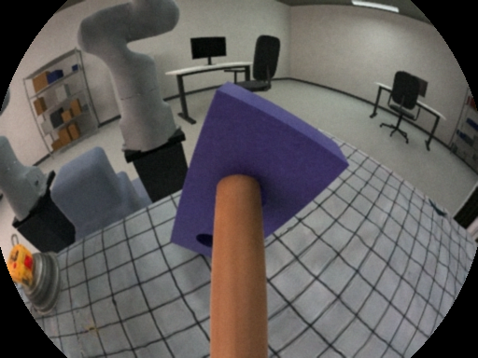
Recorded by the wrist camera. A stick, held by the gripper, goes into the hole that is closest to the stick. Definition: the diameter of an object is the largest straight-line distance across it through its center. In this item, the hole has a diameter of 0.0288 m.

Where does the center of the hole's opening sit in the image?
[244, 196]
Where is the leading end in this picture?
[238, 186]
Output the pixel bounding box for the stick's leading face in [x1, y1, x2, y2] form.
[217, 173, 260, 197]
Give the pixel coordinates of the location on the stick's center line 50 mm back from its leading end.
[238, 279]
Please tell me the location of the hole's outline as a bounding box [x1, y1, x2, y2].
[222, 179, 267, 211]
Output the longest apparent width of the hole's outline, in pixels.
46 px
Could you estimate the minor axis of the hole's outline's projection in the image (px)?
31 px
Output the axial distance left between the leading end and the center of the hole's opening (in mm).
3 mm
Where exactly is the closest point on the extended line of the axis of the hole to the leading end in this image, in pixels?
[244, 200]
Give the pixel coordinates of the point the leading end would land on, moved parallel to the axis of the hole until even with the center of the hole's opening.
[239, 183]
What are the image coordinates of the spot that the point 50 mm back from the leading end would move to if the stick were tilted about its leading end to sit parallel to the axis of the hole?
[218, 273]
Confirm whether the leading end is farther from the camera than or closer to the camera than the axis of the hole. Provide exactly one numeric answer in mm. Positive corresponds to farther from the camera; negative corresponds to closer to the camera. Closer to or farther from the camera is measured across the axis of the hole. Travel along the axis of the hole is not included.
-11
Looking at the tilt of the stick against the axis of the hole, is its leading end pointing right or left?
left
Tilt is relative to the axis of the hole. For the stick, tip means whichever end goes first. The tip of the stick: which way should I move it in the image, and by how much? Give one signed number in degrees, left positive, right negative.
-10°
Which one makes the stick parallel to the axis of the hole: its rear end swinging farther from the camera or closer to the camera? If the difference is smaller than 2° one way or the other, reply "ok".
closer
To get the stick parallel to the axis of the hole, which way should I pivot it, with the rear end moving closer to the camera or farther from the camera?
closer
